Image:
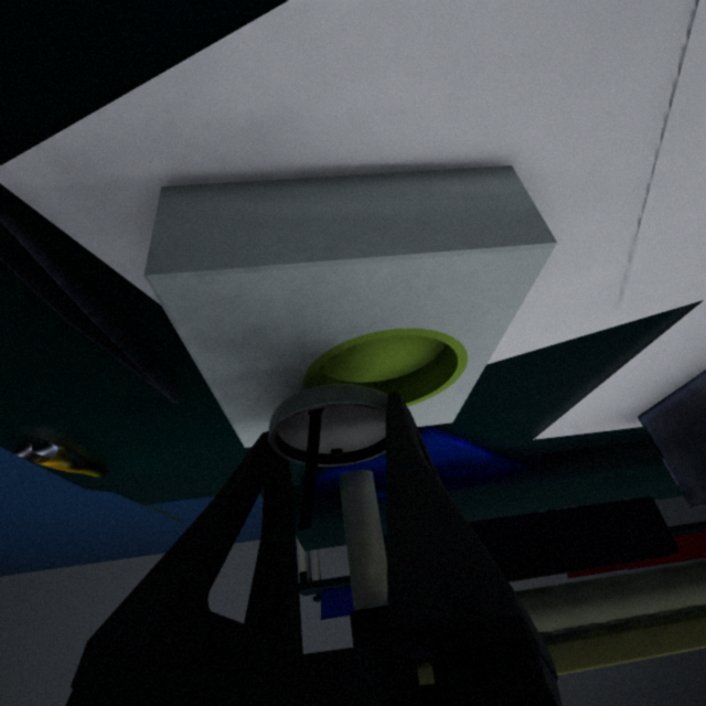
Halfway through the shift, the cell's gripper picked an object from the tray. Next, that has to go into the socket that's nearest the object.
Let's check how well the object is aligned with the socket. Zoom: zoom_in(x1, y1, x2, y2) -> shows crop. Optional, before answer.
zoom_in(180, 180, 600, 600)
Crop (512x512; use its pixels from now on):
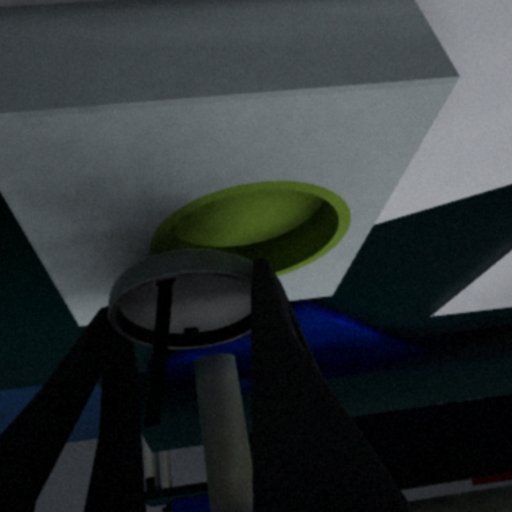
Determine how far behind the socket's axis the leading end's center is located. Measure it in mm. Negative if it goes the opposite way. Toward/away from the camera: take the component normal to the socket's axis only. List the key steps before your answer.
Leading end at [190, 288], socket at [250, 241]
Gap along the axis ≈ 9.9 mm
Pushed straight in, it lands at [186, 259]
Its miss has a component of 7.8 px away from the viewer
Scale that way ≈ 1.51 px/mm
Offset = 7.8 / 1.51 = 5.2 mm
Answer: 5.2
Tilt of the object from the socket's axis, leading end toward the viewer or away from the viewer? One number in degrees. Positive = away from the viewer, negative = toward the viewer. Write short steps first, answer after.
If it were straight, the object would be seen about 66° from end-on
It's seen about 60° from end-on
Its tail end leans 66 - 60 = 6° toward the viewer, so its leading end points away from the viewer
Answer: 6
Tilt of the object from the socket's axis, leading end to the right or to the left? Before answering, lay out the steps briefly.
Leading end at [190, 288]
30 mm back along its center line: [197, 387]
If it were straight, that would be at [202, 390]
The difference has a component of 4.0 px to the left
At about 3.73 px/mm, that's 4.0 / 3.73 = 1.1 mm
Its tail end leans asin(1.1 / 30) = 2° that way, so its leading end points to the right
Answer: Right
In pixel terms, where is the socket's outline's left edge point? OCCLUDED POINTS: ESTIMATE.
[163, 255]
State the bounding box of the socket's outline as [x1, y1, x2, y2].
[162, 189, 338, 279]
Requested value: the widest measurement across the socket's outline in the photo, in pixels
178 px
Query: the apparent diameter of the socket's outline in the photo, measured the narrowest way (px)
85 px
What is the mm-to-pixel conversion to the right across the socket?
3.3
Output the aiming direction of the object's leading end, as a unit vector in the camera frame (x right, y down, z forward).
[-0.09, -0.77, 0.63]
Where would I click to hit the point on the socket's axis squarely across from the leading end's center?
[256, 270]
